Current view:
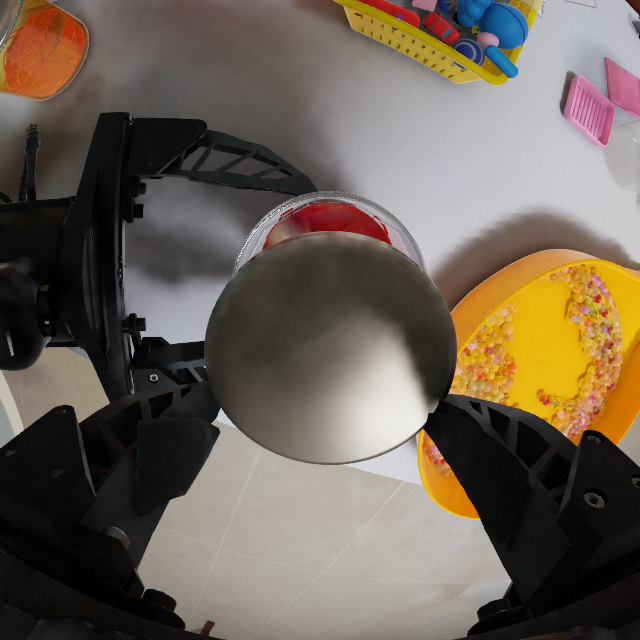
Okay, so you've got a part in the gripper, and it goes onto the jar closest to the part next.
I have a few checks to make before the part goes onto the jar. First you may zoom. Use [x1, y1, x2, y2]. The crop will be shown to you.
[170, 160, 550, 540]
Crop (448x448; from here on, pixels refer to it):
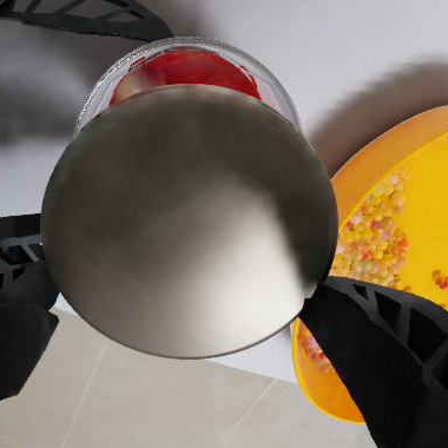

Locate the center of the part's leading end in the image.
(189, 233)

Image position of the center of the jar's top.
(189, 161)

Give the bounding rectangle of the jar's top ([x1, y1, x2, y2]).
[71, 39, 305, 266]

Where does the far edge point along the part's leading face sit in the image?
(197, 343)

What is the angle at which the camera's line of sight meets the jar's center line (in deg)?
16 deg

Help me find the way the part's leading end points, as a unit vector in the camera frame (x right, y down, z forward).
[0.03, -0.34, 0.94]

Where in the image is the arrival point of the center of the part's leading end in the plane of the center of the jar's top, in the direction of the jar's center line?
(187, 200)

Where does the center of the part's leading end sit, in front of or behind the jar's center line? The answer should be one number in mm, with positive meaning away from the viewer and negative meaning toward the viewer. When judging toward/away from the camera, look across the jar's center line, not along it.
14.0

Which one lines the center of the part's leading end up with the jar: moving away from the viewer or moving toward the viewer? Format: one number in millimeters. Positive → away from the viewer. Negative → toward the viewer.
-14.0
